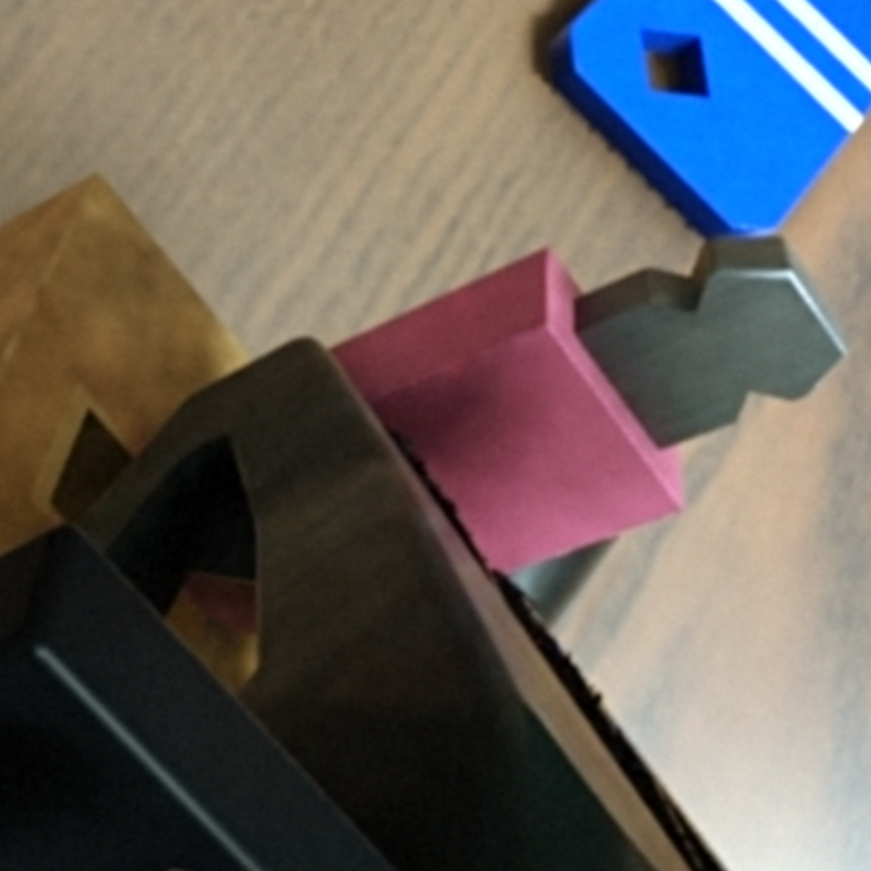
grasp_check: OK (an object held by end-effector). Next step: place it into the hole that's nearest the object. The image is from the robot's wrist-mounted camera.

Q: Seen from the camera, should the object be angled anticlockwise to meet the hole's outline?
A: Yes
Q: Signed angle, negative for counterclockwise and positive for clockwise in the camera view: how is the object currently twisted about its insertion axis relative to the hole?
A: 3°
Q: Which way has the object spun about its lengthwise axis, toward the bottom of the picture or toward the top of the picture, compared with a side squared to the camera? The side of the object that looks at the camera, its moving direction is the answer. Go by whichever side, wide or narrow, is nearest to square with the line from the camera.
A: Down
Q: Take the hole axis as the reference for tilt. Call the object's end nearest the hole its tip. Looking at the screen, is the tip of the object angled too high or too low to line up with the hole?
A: Too low
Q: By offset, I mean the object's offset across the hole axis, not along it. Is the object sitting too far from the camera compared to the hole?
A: Yes
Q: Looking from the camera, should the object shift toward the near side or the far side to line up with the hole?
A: Near side
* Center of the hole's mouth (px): (140, 532)
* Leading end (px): (193, 547)
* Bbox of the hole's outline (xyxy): [48, 406, 221, 662]
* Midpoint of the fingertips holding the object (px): (326, 460)
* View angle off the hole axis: 54°
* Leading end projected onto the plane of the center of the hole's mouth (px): (184, 550)
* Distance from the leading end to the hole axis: 6 mm
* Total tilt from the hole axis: 2°
